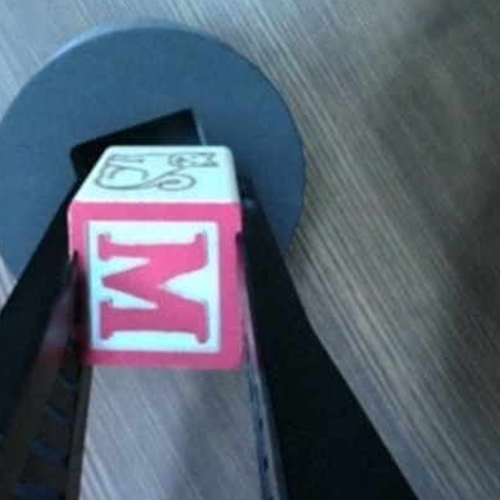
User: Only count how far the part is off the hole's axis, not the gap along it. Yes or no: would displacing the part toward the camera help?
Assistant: No

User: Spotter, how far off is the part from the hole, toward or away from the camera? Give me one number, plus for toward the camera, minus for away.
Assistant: +1.3 mm

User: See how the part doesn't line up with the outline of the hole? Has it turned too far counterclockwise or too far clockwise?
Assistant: clockwise

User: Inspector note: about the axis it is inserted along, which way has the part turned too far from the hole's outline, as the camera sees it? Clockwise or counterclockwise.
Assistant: clockwise

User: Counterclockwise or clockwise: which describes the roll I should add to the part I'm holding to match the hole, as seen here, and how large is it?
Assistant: Counterclockwise, 16°.

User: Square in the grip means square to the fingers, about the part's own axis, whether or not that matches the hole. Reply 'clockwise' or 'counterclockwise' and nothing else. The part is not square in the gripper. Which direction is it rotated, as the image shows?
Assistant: clockwise

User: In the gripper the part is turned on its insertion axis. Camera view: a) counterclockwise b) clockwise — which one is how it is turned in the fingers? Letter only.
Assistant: b

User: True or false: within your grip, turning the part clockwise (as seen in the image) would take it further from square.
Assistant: True

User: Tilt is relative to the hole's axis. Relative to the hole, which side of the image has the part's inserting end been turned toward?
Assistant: Right

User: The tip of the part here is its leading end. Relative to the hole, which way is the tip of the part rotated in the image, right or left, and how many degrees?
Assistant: Right, 10 degrees

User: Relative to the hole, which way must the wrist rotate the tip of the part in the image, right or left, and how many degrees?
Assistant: Left, 10 degrees

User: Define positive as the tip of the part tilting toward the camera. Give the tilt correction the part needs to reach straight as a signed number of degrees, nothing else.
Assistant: 3

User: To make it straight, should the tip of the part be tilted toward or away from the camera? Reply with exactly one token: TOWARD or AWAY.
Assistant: TOWARD

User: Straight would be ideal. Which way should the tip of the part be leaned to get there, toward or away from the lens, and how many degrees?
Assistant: Toward the lens, 3°

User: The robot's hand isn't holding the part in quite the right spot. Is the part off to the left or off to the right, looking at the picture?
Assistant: It's off to the right.

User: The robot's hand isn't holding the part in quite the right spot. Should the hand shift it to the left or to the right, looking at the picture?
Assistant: It should shift it to the left.

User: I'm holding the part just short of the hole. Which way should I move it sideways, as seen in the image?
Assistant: Left.
